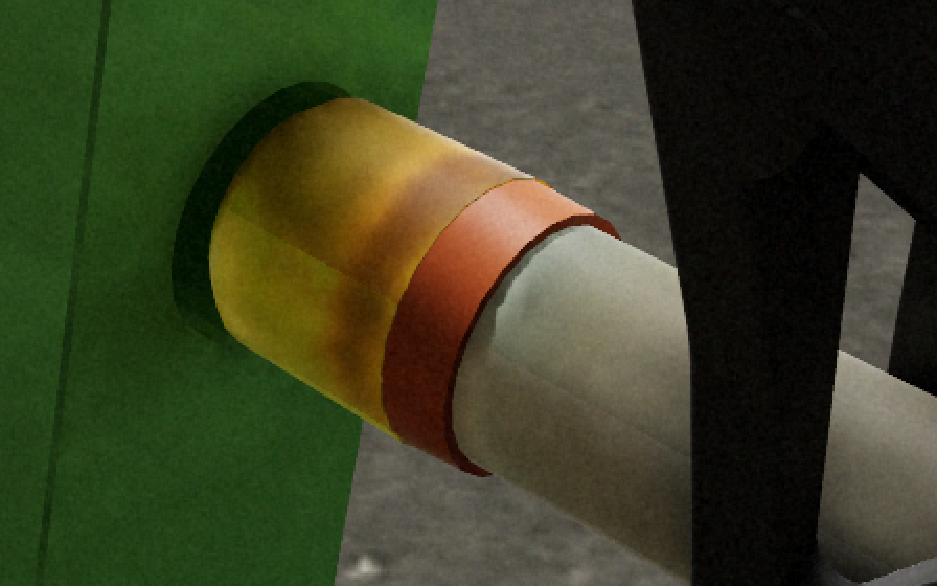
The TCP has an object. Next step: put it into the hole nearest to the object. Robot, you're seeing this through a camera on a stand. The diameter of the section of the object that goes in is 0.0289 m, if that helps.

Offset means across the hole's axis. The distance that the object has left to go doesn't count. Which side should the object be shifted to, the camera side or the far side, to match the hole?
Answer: The far side, 1.9 mm.
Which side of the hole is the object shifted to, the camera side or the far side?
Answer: The camera side, 1.9 mm.
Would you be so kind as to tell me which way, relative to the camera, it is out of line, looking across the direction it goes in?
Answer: Toward the camera
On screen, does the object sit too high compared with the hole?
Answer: Yes
